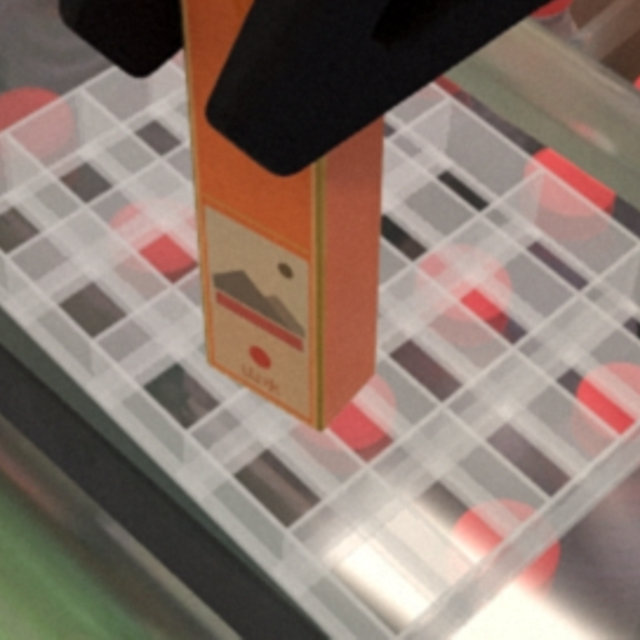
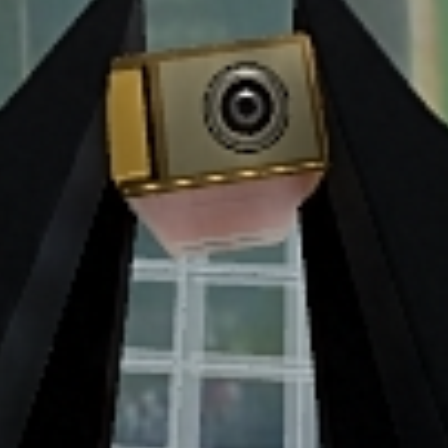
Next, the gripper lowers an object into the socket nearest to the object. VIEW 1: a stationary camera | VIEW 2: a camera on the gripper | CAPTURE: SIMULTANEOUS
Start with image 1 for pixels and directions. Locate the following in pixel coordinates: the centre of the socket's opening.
(276, 449)
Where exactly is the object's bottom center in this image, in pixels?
(291, 369)
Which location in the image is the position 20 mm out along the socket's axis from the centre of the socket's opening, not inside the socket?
(280, 358)
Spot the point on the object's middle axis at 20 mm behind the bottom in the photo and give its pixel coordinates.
(289, 258)
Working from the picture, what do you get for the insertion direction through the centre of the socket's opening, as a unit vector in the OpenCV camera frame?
[-0.07, 0.68, 0.73]
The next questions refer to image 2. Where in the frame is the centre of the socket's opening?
(243, 224)
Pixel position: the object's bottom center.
(223, 210)
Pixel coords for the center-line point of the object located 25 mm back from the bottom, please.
(222, 190)
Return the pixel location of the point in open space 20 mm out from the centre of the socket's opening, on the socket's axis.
(236, 211)
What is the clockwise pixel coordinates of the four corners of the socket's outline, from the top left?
(192, 182), (296, 184), (297, 269), (188, 265)
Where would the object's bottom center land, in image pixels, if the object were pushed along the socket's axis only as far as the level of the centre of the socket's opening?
(231, 222)
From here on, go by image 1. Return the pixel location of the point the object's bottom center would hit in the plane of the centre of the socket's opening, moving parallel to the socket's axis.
(286, 460)
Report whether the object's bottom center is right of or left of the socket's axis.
right
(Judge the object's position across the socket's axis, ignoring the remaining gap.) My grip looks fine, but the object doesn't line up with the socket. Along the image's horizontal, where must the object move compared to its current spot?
To the left of it.
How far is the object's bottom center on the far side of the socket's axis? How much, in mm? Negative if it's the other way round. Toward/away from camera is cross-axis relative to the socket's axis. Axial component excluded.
-2
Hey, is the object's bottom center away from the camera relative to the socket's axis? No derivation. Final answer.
no
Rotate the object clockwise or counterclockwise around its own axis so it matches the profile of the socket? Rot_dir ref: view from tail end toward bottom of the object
clockwise
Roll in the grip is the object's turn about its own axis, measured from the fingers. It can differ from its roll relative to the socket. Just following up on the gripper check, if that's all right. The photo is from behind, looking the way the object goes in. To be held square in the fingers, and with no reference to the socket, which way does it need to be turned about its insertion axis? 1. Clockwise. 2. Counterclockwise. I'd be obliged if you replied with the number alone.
1
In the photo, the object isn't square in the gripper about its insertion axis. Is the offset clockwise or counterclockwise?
Counterclockwise
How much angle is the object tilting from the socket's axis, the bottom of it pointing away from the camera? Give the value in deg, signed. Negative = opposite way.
-3
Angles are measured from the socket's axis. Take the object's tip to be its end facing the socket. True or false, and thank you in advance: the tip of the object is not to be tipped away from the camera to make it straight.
False
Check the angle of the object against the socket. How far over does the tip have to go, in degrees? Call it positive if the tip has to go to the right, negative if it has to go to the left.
-2°
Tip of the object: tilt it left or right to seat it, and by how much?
Left by 2°
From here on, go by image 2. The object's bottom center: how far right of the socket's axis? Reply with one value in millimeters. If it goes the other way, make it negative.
-2
